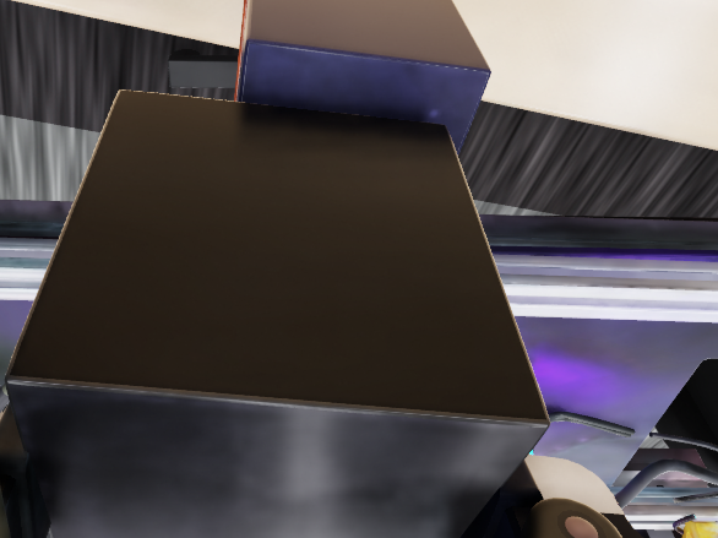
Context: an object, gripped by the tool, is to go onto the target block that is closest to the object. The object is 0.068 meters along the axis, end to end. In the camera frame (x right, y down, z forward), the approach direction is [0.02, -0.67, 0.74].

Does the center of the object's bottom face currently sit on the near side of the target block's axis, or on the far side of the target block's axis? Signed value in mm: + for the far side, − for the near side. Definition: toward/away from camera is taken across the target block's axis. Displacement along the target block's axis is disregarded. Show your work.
Leading end at (266, 229), target block at (343, 162)
Gap along the axis ≈ 3.9 mm
Pushed straight on, it lands at (266, 218)
Its miss has a component of 52.2 px to the far side
Scale that way ≈ 3.49 px/mm
Offset = 52.2 / 3.49 = 15.0 mm
Answer: 15.0
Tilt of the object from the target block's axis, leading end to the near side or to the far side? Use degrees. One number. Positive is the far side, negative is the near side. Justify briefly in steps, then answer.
If it were straight, the object would be seen about 41° from end-on
It's seen about 41° from end-on
Its tail end leans 41 - 41 = 0°
Answer: 0
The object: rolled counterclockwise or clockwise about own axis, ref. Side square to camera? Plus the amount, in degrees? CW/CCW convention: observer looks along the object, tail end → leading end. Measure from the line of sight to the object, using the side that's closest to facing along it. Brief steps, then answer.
Across its leading end, its midline runs from (124, 216) to (404, 242)
Square to the camera, that would run from (126, 226) to (407, 232)
So it's rolled about 6° clockwise
Answer: clockwise, 6°
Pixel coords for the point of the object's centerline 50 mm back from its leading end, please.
(262, 419)
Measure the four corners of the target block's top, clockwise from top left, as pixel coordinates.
(239, 43), (493, 71), (423, 253), (222, 234)
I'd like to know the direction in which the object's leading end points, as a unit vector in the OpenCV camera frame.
[0.02, -0.68, 0.73]
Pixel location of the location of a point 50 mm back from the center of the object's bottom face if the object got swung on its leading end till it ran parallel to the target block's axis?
(262, 417)
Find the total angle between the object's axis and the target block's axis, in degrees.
1°
